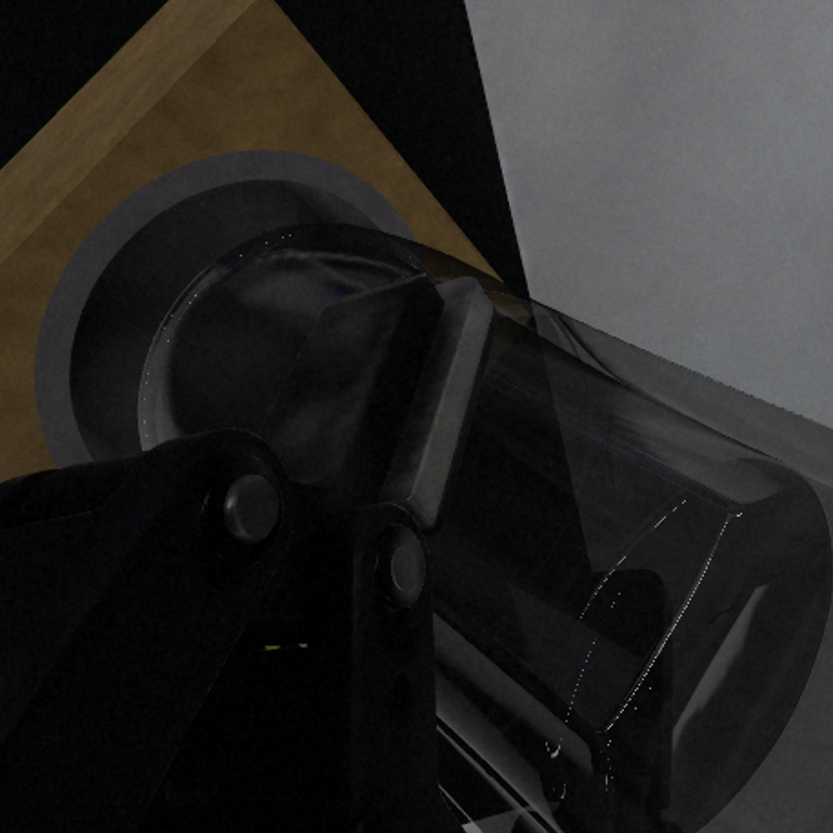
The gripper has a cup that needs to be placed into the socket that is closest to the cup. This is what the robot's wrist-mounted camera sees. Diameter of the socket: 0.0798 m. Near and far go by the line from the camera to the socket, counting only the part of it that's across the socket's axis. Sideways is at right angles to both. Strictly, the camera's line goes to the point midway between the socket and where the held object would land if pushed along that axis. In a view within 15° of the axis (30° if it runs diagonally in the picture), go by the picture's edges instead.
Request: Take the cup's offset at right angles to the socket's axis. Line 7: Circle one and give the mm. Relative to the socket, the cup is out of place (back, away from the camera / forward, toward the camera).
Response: Back, away from the camera, 12.8 mm

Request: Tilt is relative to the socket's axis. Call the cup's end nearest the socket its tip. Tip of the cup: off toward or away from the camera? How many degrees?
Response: Away, 4°

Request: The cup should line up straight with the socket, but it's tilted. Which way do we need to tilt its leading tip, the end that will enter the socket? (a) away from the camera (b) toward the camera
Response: b

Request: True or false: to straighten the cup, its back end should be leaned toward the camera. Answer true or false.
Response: false
